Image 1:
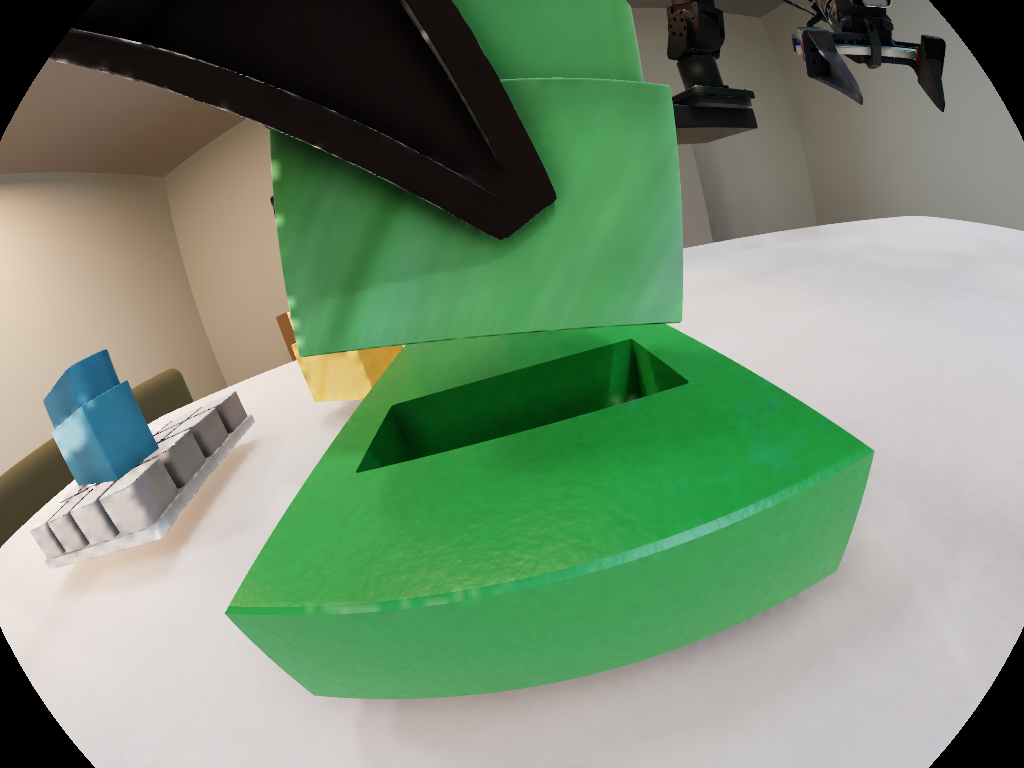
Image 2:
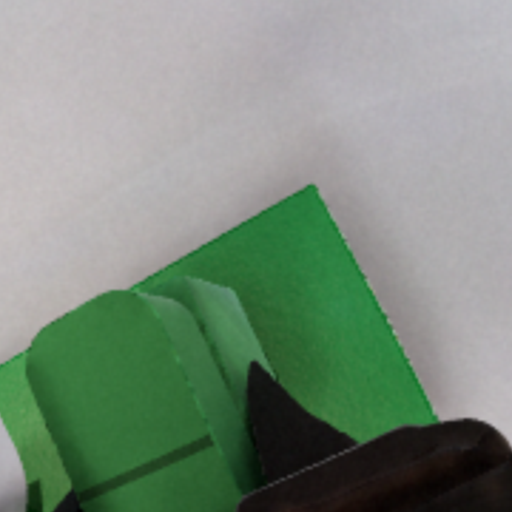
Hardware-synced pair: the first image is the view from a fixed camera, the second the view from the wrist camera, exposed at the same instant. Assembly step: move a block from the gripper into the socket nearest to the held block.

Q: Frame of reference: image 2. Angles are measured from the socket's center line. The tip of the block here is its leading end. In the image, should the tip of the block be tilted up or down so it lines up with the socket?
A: up

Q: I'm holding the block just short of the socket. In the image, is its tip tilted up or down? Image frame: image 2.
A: Down

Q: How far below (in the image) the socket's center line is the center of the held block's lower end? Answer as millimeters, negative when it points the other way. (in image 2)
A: -1

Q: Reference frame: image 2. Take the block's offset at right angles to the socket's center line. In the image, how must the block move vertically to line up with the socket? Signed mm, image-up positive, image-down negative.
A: -1 mm

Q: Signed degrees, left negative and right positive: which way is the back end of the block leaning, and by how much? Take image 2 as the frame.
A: -5°

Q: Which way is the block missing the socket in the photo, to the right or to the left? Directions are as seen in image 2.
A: It's missing it to the right.

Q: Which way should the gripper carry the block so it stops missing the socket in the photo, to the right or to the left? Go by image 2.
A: It should carry it to the left.
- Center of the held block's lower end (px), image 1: (488, 316)
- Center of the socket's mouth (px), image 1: (513, 396)
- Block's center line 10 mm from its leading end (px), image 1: (483, 262)
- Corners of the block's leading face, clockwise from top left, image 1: (297, 358), (358, 318), (625, 293), (684, 323)
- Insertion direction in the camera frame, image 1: [0.27, 0.90, 0.35]
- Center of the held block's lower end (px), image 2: (231, 429)
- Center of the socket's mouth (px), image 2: (233, 414)
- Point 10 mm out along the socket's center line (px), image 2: (226, 424)
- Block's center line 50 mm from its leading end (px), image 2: (157, 463)
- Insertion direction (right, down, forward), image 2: [0.20, -0.14, 0.97]
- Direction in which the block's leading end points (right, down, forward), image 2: [0.28, 0.04, 0.96]
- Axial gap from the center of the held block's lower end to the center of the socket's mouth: 18 mm
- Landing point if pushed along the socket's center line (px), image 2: (243, 409)
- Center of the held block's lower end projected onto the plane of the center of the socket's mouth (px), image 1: (514, 403)

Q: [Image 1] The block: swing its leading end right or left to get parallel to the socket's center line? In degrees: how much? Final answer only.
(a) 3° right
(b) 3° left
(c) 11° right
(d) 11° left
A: c

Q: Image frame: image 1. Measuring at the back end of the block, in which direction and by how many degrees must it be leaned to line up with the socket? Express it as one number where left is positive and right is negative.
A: +11°
